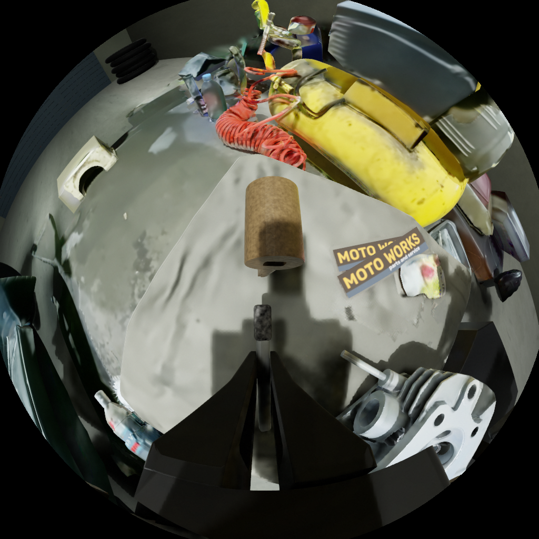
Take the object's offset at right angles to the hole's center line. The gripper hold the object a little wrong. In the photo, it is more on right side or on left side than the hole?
Left side

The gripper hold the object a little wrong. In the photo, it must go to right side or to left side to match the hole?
Right side
